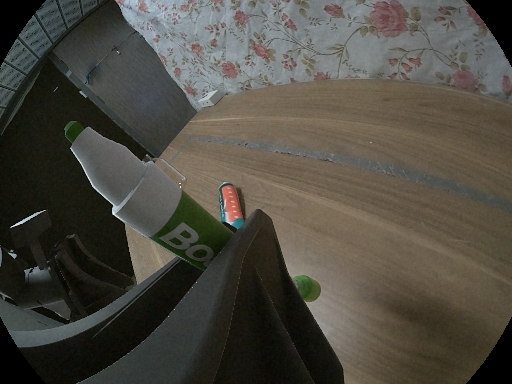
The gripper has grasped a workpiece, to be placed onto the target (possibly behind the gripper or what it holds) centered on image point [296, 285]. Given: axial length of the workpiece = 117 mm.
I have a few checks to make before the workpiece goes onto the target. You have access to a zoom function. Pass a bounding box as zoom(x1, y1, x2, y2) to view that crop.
zoom(230, 250, 330, 350)
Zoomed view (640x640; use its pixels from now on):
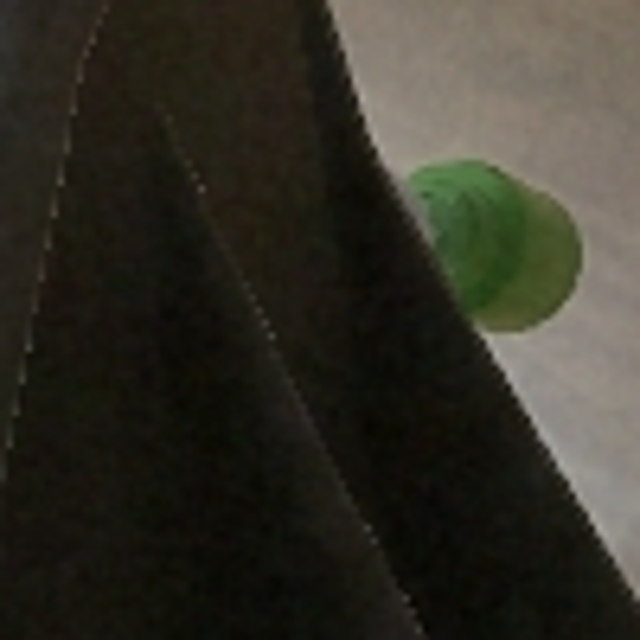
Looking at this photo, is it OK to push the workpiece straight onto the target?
Not yet. Swing the workpiece's tail end 5 degrees toward the bottom of the picture and 2 degrees toward the viewer, pivoting on its leading end. Move the workpiece 4.7 mm toward the top of the picture and 1.8 mm toward the viewer. Then guide it straight on.
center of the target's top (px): (424, 229)
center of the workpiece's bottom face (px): (343, 254)
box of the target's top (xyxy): [373, 176, 476, 283]
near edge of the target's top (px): (473, 244)
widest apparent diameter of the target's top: 111 px
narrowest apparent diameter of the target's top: 100 px
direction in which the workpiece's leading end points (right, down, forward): [0.52, 0.61, 0.60]
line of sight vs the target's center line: 23 degrees
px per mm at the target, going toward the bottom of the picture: 10.3
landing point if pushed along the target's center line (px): (390, 268)
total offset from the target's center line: 5.0 mm
